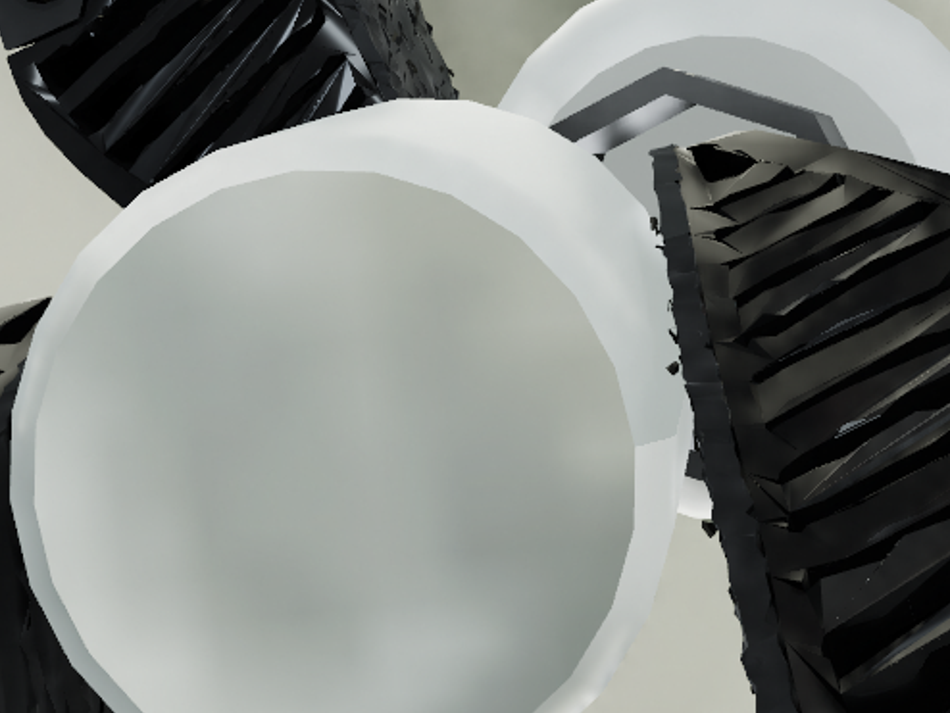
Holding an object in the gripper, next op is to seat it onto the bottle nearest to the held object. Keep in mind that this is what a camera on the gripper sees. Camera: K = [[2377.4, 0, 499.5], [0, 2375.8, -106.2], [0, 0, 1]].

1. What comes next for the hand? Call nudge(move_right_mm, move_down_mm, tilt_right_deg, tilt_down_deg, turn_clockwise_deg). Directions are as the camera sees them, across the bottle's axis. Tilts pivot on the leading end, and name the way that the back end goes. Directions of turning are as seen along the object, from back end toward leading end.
nudge(11.8, -4.4, -3, -4, 0)
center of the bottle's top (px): x=680, y=271
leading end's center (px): x=429, y=367
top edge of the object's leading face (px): x=427, y=97
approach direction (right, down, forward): [0.18, 0.10, 0.98]
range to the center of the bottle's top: 12.9 cm
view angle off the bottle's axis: 7°
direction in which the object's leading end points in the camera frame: [0.12, 0.04, 0.99]
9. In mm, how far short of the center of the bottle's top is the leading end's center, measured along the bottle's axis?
Unclear when looking along the axis: about 3 to 17 mm. A look from the side would settle it.
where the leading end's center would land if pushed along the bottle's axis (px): x=462, y=351
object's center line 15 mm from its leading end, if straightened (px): x=359, y=399
